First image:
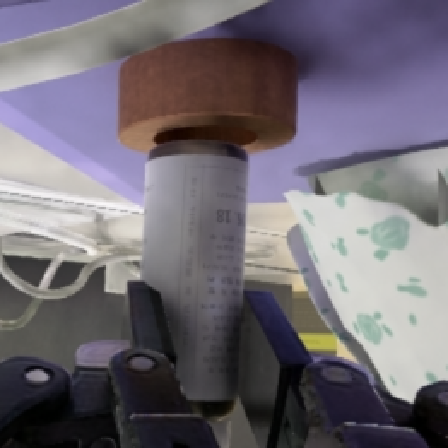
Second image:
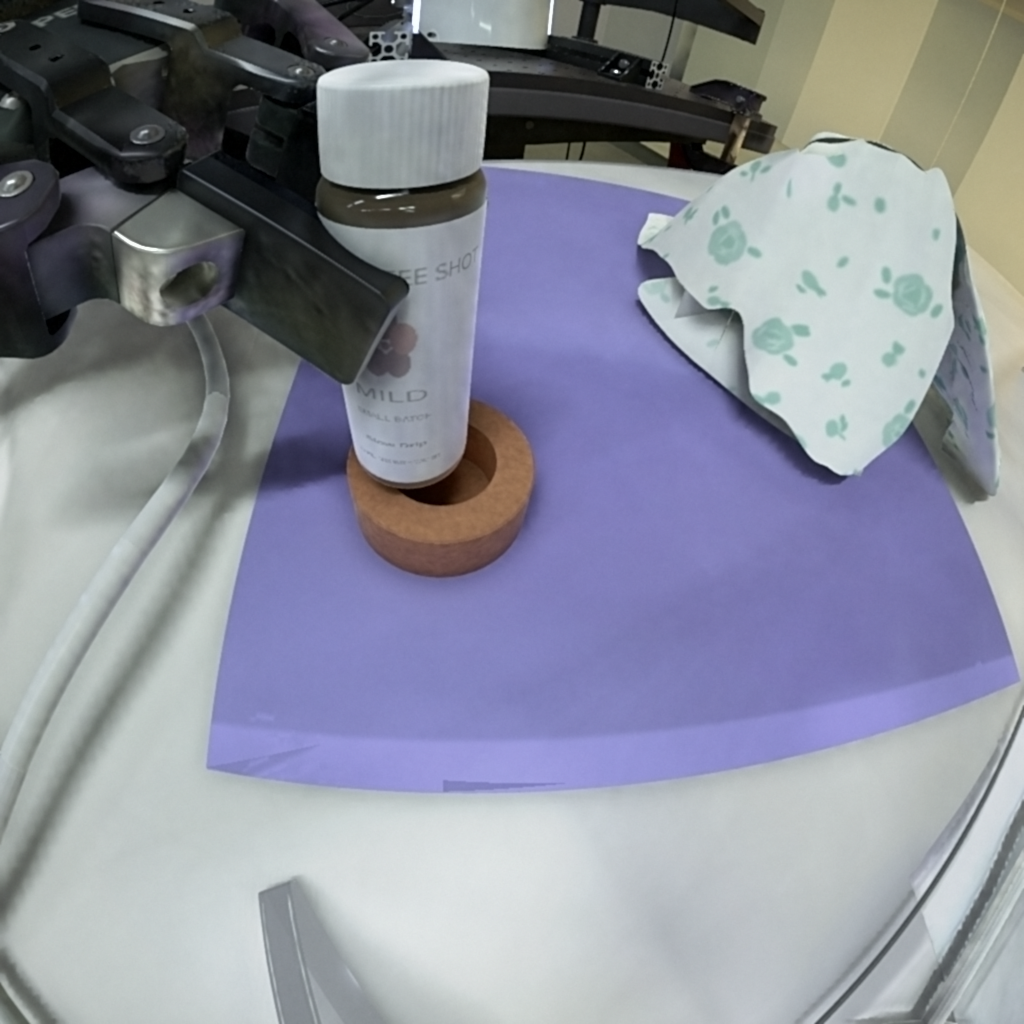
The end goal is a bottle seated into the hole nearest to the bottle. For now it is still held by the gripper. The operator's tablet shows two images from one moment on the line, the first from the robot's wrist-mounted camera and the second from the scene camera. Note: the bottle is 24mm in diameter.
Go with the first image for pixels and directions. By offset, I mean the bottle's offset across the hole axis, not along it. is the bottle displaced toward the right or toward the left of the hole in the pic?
toward the left

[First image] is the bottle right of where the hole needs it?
no

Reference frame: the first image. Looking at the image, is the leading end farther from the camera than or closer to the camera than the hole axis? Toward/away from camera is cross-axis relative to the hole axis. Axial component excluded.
Closer

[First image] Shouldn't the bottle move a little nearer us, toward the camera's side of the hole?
No

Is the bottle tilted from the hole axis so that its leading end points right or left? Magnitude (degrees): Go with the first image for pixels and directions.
Right, 2 degrees

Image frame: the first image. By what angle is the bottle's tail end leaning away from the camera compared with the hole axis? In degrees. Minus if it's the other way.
0
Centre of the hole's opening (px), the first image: (204, 138)
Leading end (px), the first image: (197, 150)
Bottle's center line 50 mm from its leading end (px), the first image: (187, 361)
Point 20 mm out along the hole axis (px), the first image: (203, 220)
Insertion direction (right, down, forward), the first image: [0.02, -1.00, 0.01]
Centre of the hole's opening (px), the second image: (441, 459)
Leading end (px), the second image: (410, 447)
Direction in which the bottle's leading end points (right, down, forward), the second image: [-0.12, 0.52, 0.85]
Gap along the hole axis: 4 mm
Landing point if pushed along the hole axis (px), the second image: (411, 459)
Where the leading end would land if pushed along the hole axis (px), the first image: (198, 132)

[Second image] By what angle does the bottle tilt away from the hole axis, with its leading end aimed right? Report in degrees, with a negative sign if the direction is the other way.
1

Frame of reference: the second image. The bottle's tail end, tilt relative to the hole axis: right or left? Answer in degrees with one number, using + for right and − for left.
-1
